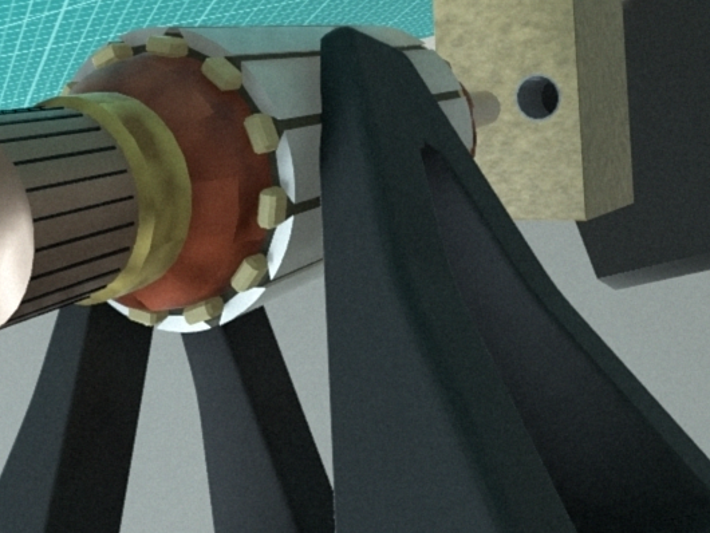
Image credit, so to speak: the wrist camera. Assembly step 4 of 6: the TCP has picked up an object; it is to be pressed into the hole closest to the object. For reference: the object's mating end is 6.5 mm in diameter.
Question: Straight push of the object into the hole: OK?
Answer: No. Tilt the object's rear end 4 degrees toward the top of the picture and 3 degrees further from the camera, pivoting on its leading end. Shift the object 1.6 mm toward the top of the picture and 2.1 mm nearer to the camera. Then slide it straight in.
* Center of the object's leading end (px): (485, 107)
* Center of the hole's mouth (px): (537, 97)
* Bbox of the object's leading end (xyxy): [468, 90, 501, 124]
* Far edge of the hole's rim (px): (516, 98)
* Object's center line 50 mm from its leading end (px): (366, 134)
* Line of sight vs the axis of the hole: 20 degrees
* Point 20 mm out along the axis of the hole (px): (501, 98)
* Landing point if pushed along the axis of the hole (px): (528, 105)
